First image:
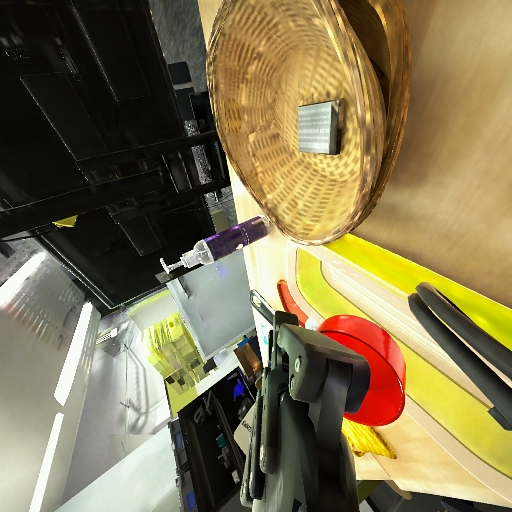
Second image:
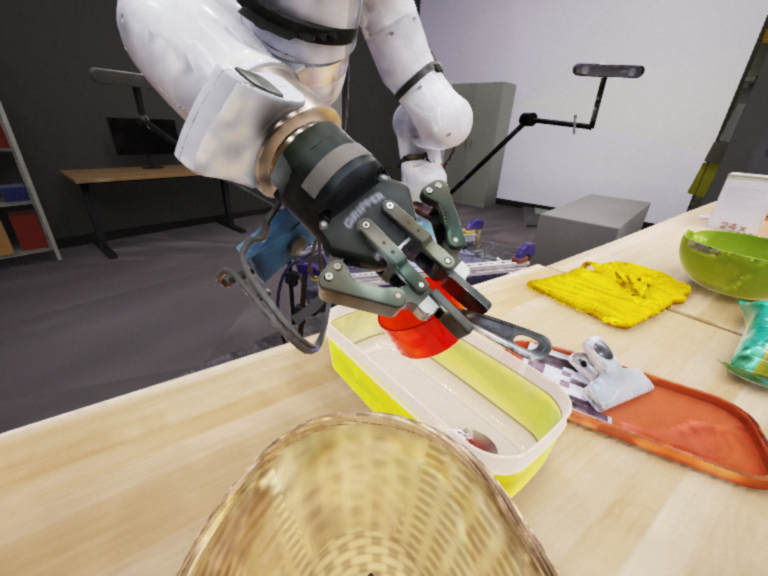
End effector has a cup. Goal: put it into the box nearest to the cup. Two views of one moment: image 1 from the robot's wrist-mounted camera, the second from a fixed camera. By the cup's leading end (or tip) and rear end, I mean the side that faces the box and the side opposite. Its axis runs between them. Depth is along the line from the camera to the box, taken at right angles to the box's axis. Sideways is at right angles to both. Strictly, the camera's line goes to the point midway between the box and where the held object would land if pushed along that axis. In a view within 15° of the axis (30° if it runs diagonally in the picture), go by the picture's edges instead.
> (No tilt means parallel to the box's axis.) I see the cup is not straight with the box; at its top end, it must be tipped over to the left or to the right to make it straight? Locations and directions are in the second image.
It must be tipped to the right.
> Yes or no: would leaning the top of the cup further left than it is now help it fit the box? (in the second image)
no
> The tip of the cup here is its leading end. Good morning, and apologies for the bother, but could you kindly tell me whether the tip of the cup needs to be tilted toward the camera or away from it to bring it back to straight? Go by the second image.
Toward
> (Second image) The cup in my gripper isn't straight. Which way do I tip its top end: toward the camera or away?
Away from the camera.
